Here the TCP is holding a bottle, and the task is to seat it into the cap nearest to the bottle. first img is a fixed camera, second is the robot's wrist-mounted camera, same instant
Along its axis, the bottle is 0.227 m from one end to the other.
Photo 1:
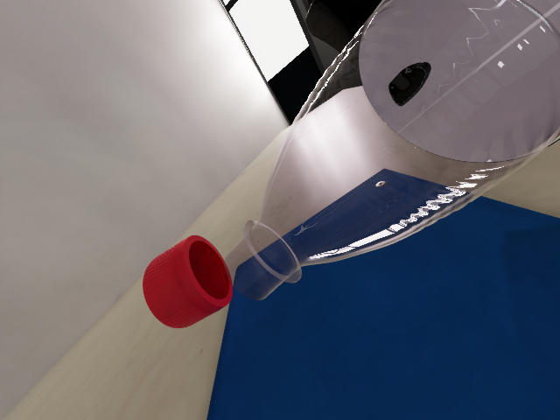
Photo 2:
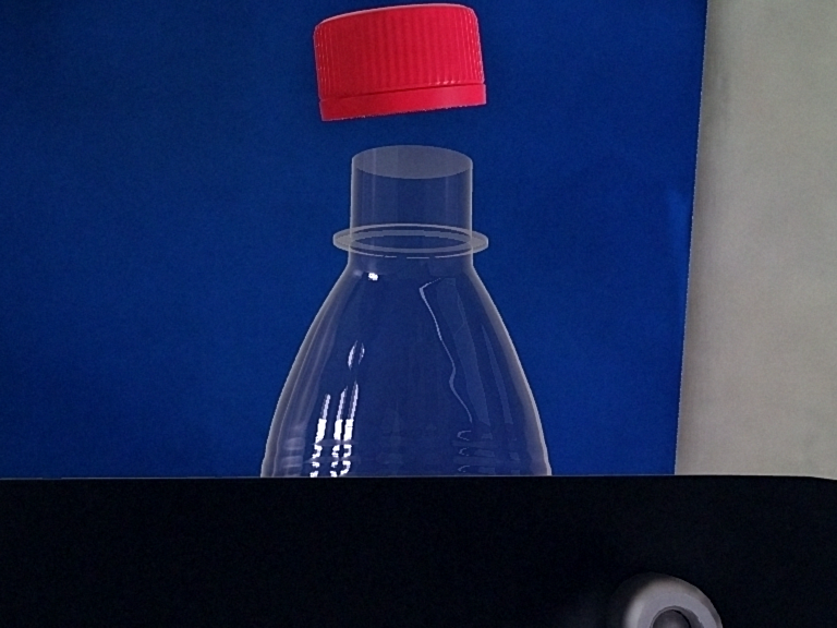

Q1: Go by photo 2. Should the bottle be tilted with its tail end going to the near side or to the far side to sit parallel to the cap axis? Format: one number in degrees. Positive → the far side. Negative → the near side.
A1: +19

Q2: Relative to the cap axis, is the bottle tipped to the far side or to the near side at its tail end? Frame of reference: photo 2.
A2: near side

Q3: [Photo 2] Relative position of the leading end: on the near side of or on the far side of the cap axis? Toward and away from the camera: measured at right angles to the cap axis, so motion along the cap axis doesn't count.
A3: far side

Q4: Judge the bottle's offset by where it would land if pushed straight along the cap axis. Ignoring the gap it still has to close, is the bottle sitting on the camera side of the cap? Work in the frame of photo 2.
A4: No
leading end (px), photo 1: [248, 273]
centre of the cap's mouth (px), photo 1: [211, 268]
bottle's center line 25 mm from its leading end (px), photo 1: [287, 235]
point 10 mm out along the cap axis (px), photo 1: [232, 255]
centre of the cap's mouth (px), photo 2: [403, 112]
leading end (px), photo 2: [412, 163]
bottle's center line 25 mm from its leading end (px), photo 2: [410, 281]
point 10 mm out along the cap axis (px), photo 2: [409, 164]
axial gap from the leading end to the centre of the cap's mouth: 10 mm
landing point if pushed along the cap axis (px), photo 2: [407, 112]
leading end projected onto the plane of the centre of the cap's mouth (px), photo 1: [227, 285]

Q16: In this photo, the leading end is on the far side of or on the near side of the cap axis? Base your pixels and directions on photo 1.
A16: far side

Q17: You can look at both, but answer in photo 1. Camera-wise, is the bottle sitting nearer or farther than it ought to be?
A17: farther
